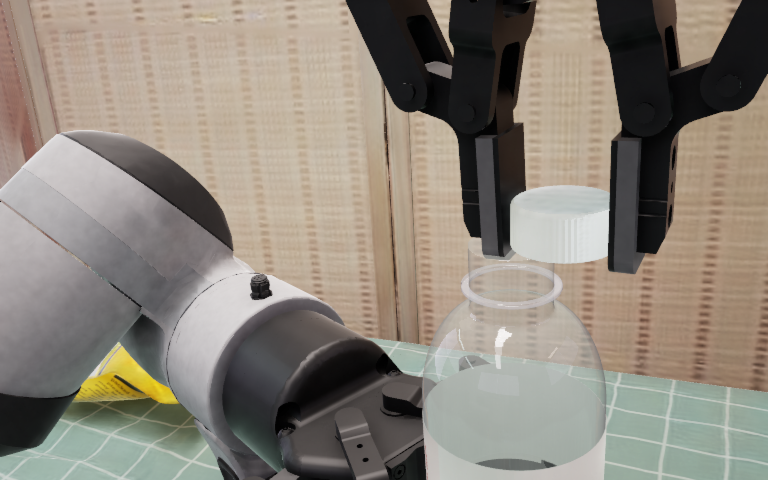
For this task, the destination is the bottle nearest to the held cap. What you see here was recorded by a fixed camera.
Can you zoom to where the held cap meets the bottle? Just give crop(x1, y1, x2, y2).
crop(450, 90, 760, 400)
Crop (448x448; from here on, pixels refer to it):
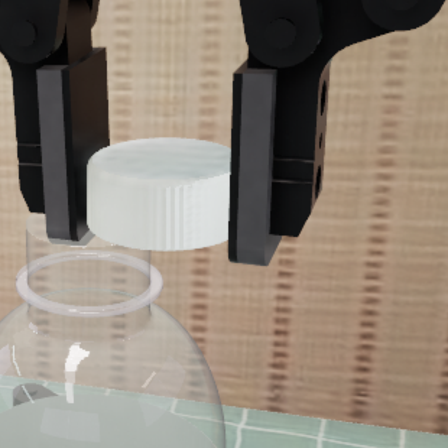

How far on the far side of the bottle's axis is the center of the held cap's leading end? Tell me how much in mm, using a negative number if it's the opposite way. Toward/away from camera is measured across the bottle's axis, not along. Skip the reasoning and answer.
-5.3

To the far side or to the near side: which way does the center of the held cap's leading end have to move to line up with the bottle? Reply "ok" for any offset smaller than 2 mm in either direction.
Far side

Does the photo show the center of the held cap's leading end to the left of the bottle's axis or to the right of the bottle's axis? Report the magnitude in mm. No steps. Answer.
15.3 mm right

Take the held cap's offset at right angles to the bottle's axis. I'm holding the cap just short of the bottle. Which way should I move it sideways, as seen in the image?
Left.

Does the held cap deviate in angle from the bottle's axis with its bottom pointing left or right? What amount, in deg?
0°
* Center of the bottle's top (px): (87, 222)
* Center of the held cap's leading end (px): (163, 222)
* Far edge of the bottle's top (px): (89, 200)
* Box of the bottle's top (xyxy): [25, 200, 151, 246]
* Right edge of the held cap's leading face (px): (243, 222)
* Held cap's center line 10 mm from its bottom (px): (164, 175)
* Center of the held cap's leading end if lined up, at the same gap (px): (87, 213)
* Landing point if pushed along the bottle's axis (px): (163, 231)
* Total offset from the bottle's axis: 16.2 mm
